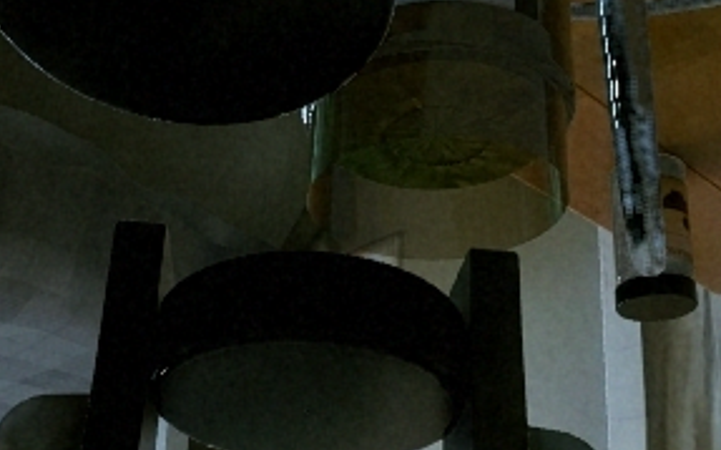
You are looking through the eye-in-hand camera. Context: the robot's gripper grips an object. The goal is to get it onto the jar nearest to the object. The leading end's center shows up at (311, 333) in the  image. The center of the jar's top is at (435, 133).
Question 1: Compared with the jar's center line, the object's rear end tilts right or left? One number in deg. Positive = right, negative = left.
0
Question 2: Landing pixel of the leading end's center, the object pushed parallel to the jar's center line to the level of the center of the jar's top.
(321, 128)
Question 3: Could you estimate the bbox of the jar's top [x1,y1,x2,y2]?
[318, 61, 557, 190]
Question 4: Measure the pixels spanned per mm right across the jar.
6.3
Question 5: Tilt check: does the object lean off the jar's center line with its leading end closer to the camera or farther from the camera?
Farther
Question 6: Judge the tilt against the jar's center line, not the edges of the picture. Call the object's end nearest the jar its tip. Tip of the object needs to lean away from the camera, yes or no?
No
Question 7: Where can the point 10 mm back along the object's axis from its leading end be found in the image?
(307, 395)
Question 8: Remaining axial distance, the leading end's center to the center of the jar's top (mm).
34.6 mm
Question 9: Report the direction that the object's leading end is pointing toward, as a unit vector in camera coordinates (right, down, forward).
[0.04, -0.89, 0.46]
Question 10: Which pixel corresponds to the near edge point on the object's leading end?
(303, 249)
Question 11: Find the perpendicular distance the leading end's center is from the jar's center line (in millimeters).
18.2
